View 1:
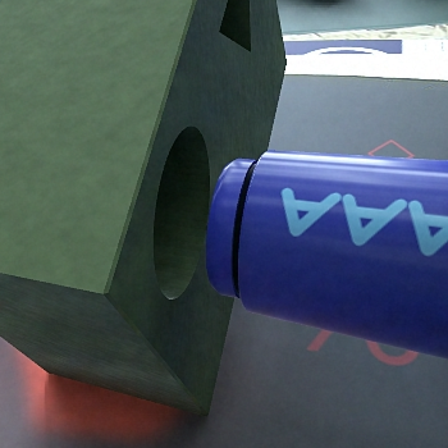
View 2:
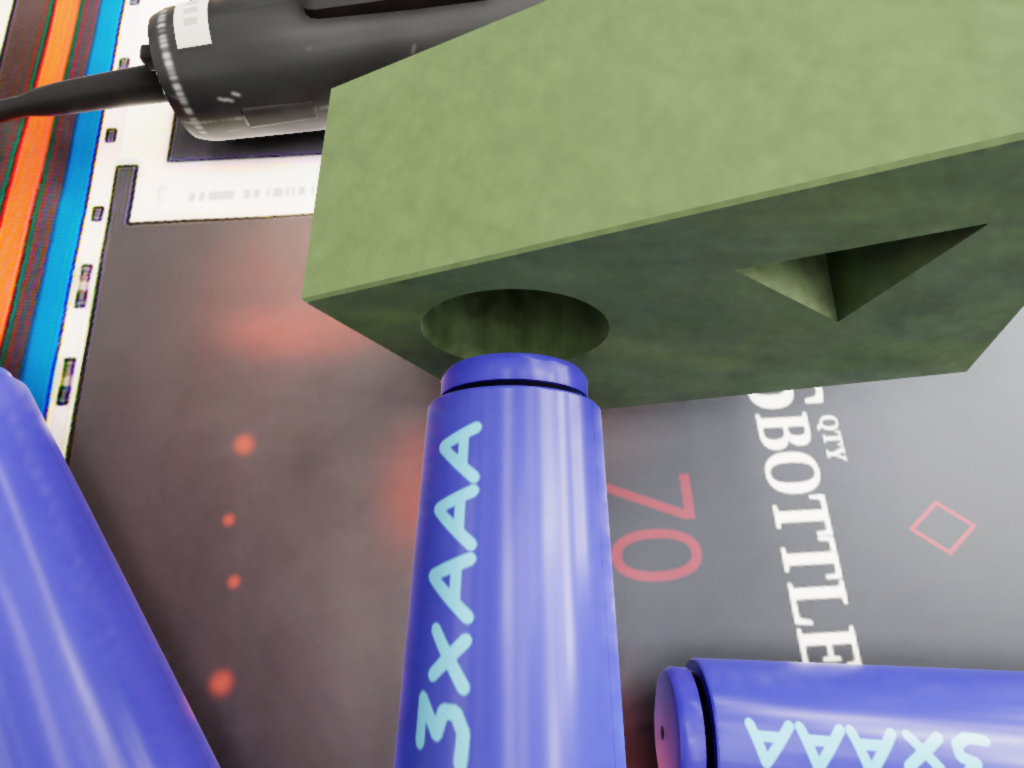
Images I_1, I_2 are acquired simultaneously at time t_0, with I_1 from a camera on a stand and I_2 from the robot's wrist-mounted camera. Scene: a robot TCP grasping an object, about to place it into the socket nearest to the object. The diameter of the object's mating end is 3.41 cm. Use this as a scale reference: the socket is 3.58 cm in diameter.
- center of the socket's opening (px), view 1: (184, 212)
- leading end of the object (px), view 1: (219, 224)
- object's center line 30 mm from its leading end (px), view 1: (382, 248)
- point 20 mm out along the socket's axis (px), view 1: (284, 226)
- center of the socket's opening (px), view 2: (515, 332)
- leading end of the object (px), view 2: (514, 371)
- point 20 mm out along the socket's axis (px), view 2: (513, 434)
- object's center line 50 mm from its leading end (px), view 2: (511, 658)
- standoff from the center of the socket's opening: 7.2 mm
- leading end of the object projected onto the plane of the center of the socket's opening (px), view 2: (515, 337)
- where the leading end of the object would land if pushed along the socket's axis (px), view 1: (185, 219)
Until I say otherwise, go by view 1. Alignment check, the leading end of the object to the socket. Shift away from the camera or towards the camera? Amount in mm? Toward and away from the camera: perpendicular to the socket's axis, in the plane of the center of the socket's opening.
towards, 1.3 mm
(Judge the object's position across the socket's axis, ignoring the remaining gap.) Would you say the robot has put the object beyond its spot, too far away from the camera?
Yes
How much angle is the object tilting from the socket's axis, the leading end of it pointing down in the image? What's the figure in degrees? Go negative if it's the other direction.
-0.3
